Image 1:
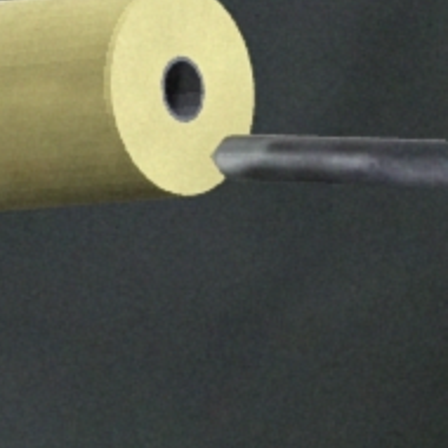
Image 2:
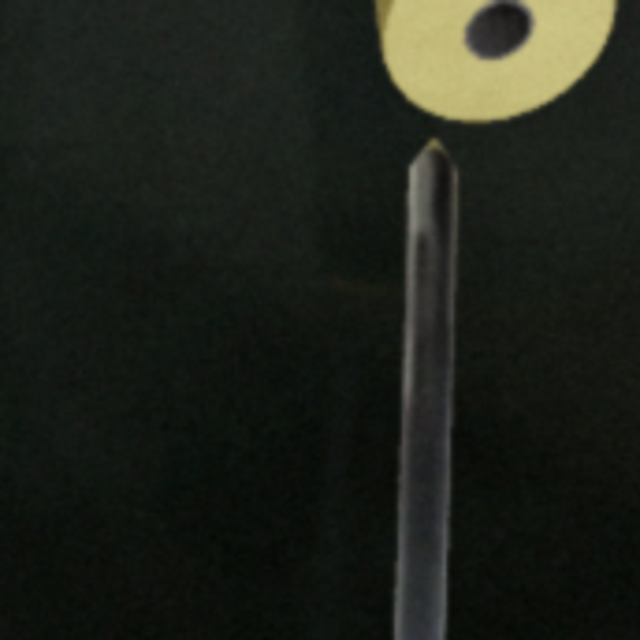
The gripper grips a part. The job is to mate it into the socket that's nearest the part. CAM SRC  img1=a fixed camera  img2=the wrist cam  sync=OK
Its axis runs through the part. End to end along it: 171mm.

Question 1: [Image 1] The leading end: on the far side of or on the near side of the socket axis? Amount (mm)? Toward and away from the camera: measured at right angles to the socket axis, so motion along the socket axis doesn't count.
near side, 3 mm
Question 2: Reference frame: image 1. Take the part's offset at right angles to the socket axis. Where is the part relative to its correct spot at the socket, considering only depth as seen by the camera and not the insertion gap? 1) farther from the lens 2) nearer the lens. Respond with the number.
2
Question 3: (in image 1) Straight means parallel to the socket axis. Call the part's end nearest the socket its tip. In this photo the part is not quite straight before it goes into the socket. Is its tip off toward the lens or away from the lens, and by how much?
Away from the lens, 9°
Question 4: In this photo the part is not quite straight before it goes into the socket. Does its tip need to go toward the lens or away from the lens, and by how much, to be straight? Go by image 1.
Toward the lens, 9°
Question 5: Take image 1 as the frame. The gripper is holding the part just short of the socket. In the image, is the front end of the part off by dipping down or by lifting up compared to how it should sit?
up
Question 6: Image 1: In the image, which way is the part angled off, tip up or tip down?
Tip up
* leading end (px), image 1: (210, 157)
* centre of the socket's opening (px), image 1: (183, 89)
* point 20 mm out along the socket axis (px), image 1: (367, 72)
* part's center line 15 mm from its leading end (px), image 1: (330, 159)
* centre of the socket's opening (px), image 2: (498, 30)
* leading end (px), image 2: (434, 136)
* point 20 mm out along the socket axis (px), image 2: (536, 283)
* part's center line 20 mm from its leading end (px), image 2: (428, 383)
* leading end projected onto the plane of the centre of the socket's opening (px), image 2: (425, 75)
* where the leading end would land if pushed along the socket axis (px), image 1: (164, 160)
